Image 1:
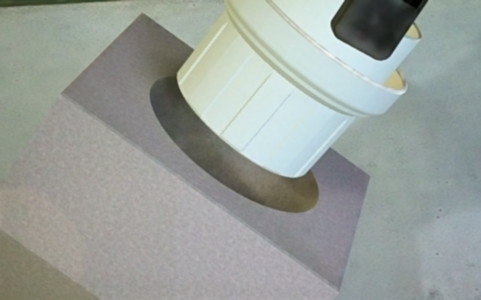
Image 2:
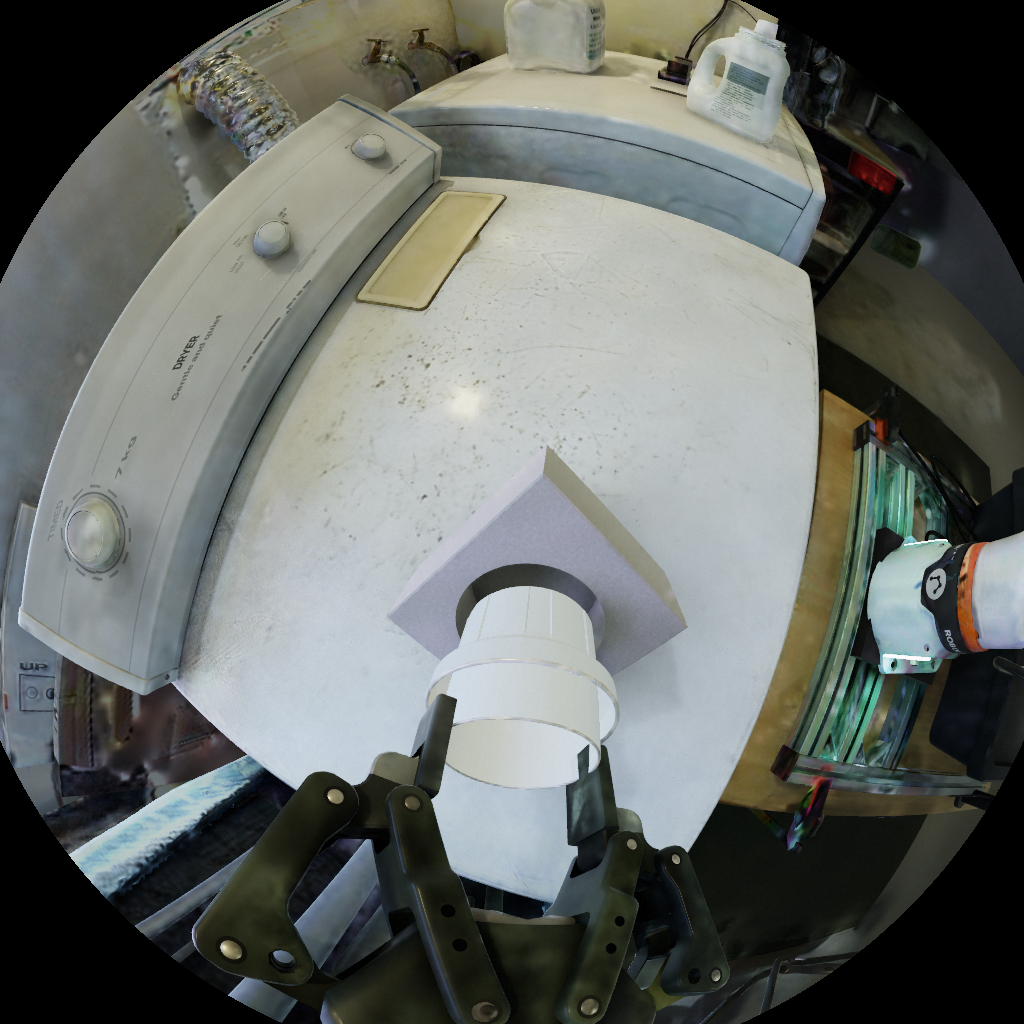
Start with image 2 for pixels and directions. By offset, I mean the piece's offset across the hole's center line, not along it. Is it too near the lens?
Yes
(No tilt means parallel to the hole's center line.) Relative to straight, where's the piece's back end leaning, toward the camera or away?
It's leaning away from the camera.
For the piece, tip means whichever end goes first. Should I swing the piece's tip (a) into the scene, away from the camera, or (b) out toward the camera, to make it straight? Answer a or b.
a
